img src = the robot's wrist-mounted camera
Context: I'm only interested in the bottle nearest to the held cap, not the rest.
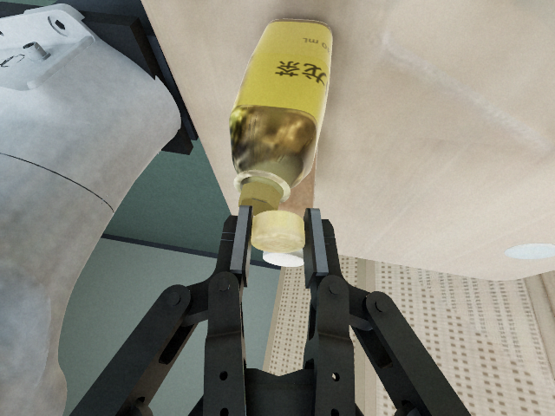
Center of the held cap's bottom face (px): (277, 221)
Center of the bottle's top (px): (257, 208)
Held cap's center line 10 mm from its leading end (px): (277, 237)
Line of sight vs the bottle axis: 63 degrees
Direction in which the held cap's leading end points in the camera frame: [0.04, -0.87, 0.49]
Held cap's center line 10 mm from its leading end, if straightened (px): (274, 237)
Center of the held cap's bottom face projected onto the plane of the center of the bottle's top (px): (280, 211)

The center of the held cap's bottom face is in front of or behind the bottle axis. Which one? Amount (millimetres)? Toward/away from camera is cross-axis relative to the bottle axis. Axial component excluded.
In front, 2 mm

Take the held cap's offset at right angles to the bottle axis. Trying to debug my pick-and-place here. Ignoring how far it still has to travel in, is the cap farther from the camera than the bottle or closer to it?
Closer
